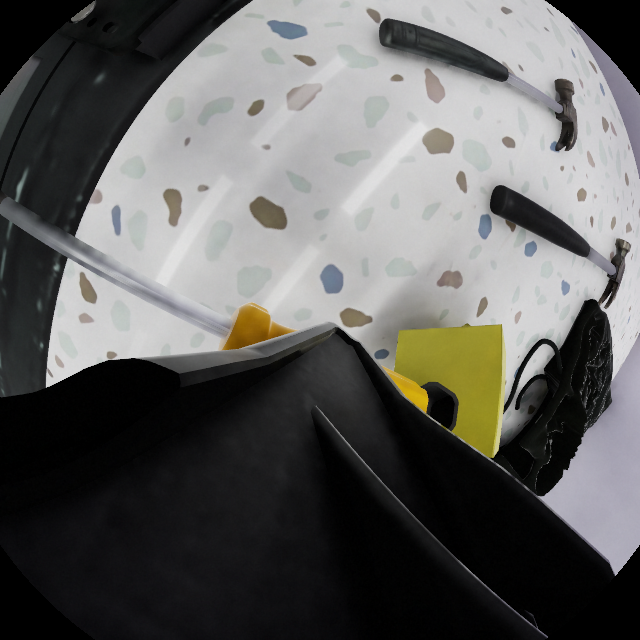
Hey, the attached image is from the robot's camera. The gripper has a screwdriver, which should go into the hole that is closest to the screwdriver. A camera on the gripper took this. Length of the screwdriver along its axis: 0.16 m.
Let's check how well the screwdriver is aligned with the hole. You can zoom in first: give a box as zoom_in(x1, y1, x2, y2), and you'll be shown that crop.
zoom_in(370, 360, 470, 460)
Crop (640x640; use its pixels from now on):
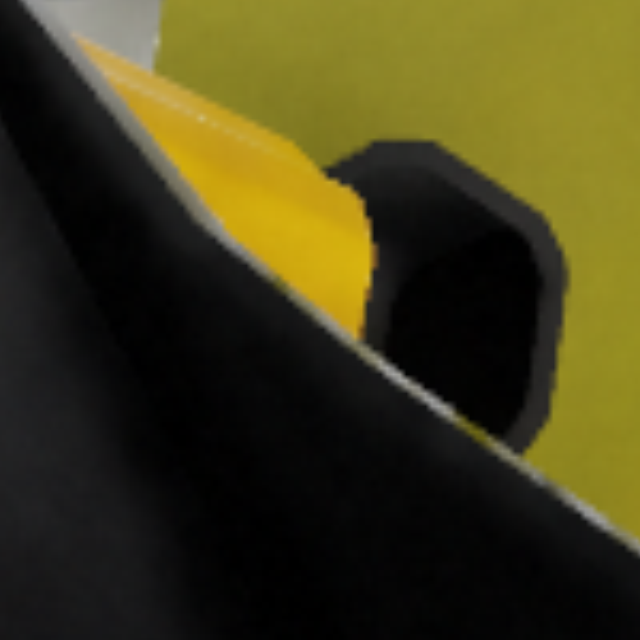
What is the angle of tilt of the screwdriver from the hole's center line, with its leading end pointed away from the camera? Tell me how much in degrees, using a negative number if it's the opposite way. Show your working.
If it were straight, the screwdriver would be seen about 22° from end-on
It's seen about 39° from end-on
Its rear end leans 39 - 22 = 17° away from the camera, so its leading end points toward the camera
=> -17
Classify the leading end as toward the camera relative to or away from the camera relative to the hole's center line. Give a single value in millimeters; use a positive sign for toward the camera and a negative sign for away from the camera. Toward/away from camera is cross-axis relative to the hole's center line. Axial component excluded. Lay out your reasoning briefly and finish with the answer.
Leading end at [260, 299], hole at [382, 330]
Gap along the axis ≈ 17.7 mm
Pushed straight in, it lands at [354, 323]
Its miss has a component of 29.2 px away from the camera
Scale that way ≈ 14.14 px/mm
Offset = 29.2 / 14.14 = 2.1 mm
=> -2.1
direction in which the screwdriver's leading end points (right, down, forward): [0.80, 0.43, 0.43]
